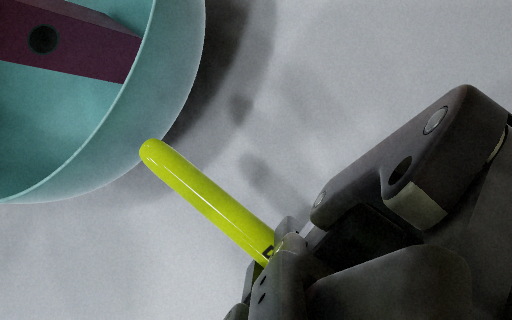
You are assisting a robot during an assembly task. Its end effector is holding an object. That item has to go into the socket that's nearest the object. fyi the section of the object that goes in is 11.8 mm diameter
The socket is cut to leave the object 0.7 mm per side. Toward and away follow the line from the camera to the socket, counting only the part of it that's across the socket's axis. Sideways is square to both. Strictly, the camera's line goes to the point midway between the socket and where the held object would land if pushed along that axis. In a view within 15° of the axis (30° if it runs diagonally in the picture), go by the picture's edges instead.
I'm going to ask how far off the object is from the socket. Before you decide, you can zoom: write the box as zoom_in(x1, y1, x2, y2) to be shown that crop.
zoom_in(10, 0, 280, 270)
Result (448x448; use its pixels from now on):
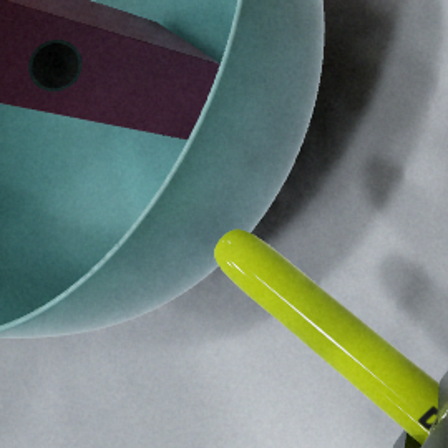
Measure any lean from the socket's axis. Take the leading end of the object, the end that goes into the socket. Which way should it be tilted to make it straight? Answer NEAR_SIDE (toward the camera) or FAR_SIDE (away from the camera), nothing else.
FAR_SIDE
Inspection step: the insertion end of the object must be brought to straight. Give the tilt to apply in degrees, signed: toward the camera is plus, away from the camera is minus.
-15.2°
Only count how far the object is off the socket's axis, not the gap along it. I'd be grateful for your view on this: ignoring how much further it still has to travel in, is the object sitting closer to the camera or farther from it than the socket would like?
farther
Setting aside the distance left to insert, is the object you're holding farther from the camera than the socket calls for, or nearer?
Farther
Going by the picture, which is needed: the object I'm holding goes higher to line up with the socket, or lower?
higher
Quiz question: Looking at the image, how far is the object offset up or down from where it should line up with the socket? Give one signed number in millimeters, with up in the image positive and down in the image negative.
-6.3 mm
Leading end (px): [226, 242]
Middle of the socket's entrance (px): [55, 66]
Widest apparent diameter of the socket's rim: 48 px
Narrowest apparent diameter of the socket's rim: 44 px
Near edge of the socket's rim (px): [38, 51]
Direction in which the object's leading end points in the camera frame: [-0.76, -0.58, 0.30]
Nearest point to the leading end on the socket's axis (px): [227, 206]
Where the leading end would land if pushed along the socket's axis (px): [59, 98]
